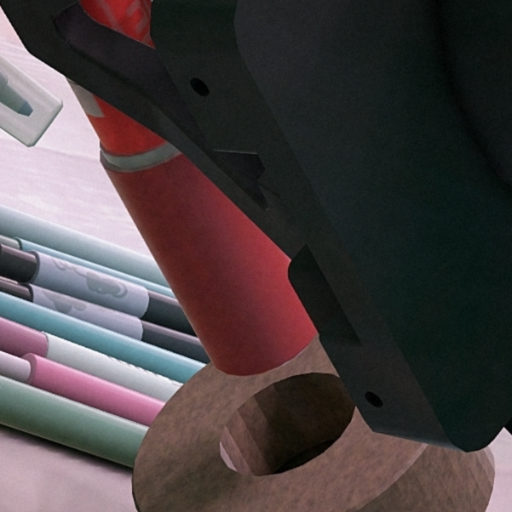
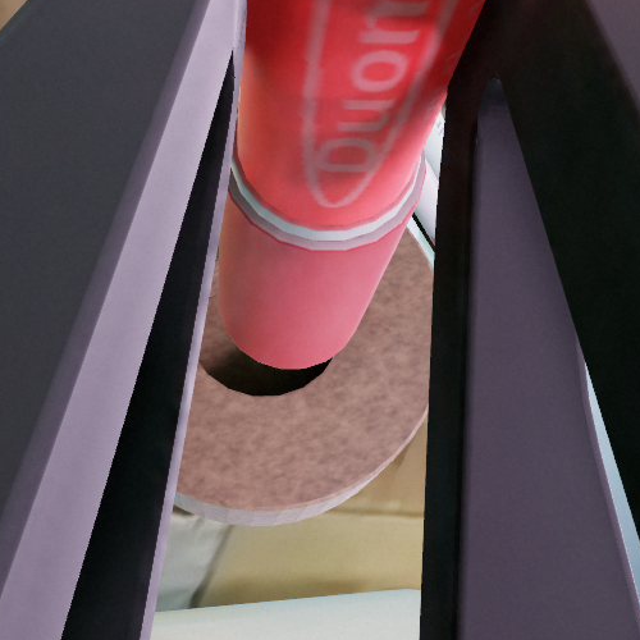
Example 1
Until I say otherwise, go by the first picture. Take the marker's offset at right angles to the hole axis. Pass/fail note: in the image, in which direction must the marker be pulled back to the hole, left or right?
Left
